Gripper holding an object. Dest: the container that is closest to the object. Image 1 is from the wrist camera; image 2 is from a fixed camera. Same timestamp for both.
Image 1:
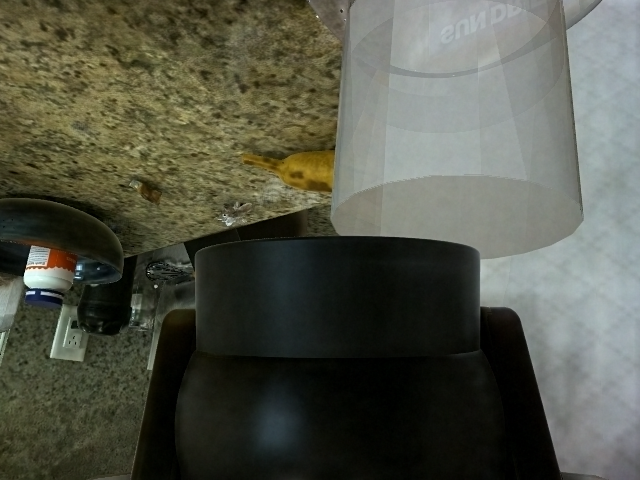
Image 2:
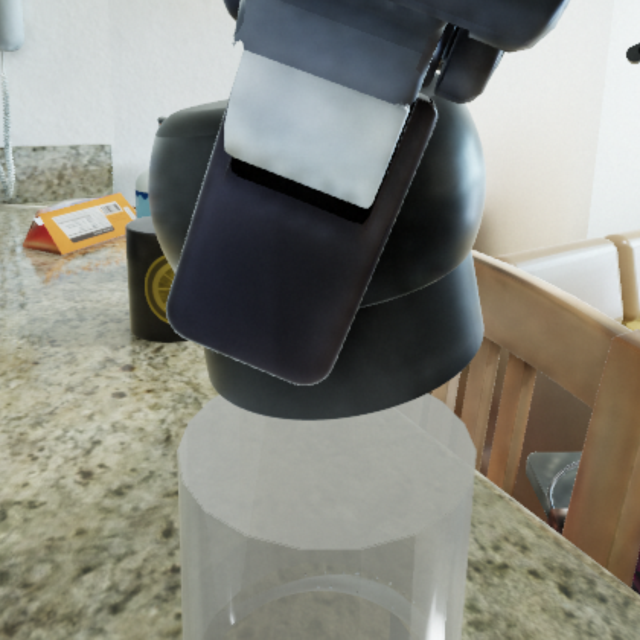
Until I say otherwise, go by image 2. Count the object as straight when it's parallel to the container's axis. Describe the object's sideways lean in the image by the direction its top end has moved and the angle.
Left, 10.5°

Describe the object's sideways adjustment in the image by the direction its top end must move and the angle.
Right, 10.5°

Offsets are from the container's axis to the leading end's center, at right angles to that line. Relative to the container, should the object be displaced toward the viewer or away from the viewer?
Toward the viewer

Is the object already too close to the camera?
No

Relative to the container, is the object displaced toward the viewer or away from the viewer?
Away from the viewer

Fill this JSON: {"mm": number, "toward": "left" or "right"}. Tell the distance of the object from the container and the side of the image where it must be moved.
{"mm": 2, "toward": "left"}

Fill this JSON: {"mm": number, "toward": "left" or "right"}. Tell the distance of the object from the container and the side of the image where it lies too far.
{"mm": 2, "toward": "right"}

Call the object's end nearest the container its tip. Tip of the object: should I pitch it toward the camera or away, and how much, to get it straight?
Toward, 2.9°
